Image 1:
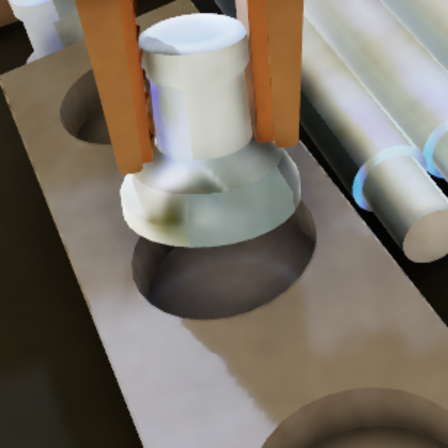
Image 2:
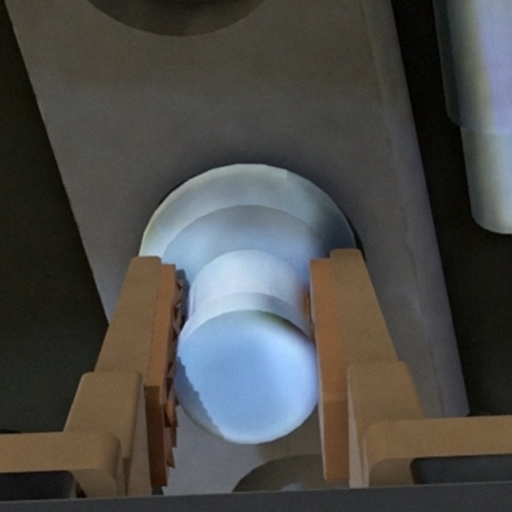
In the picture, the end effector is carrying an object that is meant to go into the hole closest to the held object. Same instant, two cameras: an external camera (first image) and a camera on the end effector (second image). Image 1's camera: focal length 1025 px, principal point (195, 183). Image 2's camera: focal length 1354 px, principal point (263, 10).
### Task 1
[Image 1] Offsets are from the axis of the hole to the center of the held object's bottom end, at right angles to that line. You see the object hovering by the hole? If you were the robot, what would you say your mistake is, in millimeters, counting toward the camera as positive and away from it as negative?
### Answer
-5 mm
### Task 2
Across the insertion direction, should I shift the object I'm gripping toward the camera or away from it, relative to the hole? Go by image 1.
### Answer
I should shift it toward the camera.
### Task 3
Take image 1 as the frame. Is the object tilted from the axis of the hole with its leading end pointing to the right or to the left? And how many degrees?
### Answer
10 degrees left
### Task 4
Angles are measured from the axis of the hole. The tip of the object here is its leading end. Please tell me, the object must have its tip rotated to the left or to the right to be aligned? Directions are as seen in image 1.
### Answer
To the right.
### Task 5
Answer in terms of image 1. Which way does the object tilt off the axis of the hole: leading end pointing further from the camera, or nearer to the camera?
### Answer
Nearer
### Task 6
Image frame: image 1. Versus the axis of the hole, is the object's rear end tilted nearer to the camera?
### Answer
No
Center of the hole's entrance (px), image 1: (222, 245)
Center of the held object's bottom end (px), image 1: (211, 200)
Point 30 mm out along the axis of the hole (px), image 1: (181, 125)
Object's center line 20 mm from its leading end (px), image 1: (200, 103)
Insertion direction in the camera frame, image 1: [0.25, 0.72, 0.64]
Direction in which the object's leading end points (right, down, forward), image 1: [0.11, 0.88, 0.47]
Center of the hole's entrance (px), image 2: (254, 261)
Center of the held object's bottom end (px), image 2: (248, 267)
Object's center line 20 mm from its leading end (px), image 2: (248, 329)
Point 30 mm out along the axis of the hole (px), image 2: (218, 391)
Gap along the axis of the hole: 8 mm
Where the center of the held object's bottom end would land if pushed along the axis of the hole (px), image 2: (256, 237)
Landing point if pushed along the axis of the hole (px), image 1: (221, 228)
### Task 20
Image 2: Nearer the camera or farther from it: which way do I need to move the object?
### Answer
Farther from it.
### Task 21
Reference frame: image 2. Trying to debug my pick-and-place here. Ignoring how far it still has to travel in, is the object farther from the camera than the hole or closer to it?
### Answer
Closer
